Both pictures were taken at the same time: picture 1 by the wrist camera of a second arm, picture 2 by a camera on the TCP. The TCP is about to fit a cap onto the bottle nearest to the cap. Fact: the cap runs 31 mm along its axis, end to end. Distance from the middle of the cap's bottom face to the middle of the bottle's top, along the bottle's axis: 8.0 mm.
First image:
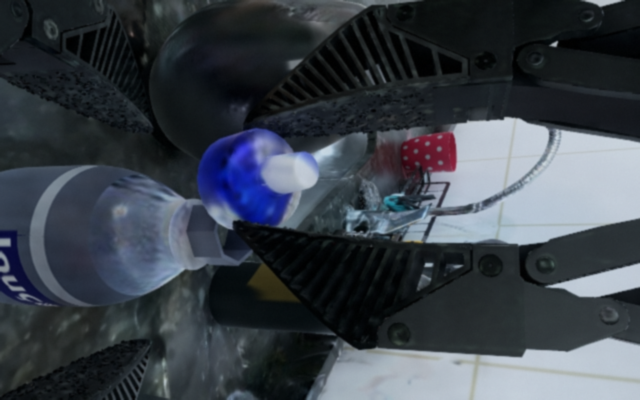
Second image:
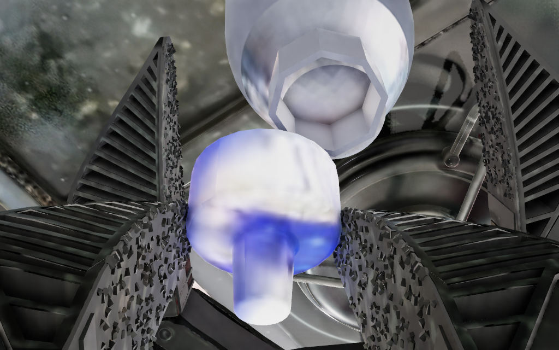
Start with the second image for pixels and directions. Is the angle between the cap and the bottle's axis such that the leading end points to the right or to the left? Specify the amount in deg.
2° right
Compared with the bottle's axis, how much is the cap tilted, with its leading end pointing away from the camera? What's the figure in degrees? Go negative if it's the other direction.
-16
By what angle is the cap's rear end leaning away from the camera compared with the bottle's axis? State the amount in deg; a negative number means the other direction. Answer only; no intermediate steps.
16
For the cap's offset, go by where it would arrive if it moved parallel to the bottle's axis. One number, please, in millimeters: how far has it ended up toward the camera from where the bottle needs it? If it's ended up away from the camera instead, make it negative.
-11.4 mm
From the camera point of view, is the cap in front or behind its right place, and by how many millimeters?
Behind, 11.4 mm
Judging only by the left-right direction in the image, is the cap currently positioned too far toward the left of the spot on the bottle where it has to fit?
Yes
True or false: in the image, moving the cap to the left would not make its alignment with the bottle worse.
False
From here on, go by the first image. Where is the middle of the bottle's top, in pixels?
[237, 229]
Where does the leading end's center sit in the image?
[237, 183]
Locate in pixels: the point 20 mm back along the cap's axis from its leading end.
[280, 175]
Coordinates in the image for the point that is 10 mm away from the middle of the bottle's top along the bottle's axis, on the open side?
[261, 229]
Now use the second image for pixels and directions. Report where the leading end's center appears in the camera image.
[265, 178]
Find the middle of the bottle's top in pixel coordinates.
[328, 106]
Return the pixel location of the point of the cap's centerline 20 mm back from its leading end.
[263, 260]
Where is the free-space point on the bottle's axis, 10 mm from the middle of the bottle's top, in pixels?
[332, 129]
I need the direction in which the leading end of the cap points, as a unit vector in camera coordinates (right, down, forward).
[0.00, -0.75, 0.66]
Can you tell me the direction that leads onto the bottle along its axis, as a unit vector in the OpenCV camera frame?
[-0.02, -0.54, 0.84]
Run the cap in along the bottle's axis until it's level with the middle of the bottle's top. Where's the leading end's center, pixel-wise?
[265, 158]
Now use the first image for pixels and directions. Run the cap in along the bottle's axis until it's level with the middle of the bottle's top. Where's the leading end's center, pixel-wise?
[217, 185]
